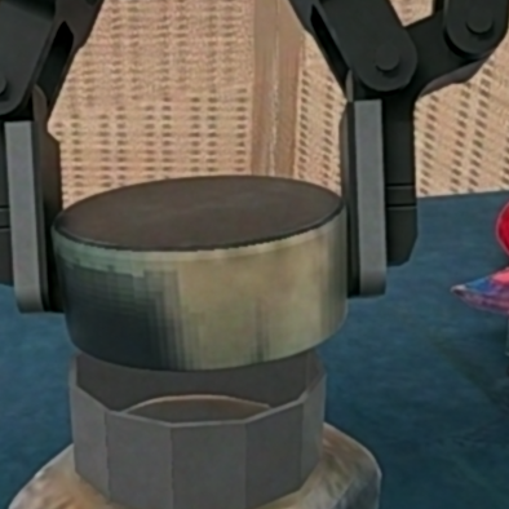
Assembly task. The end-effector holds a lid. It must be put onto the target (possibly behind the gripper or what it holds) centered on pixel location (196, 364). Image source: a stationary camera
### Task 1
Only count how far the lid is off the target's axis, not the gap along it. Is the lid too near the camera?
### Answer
No

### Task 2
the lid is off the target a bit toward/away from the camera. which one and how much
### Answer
away, 9.8 mm

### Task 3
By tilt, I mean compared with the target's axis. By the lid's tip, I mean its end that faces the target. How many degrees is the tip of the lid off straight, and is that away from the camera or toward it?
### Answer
3°, toward the camera

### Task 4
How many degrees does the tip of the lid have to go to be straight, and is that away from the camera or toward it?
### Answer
3°, away from the camera

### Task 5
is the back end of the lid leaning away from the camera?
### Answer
yes

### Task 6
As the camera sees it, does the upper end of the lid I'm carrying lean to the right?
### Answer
No

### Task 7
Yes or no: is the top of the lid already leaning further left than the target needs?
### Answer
yes

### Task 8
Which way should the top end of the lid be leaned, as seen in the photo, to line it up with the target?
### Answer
Right

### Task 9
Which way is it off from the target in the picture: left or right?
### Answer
Right

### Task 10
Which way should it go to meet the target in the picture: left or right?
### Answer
Left

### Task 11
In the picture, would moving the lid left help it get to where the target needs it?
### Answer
Yes
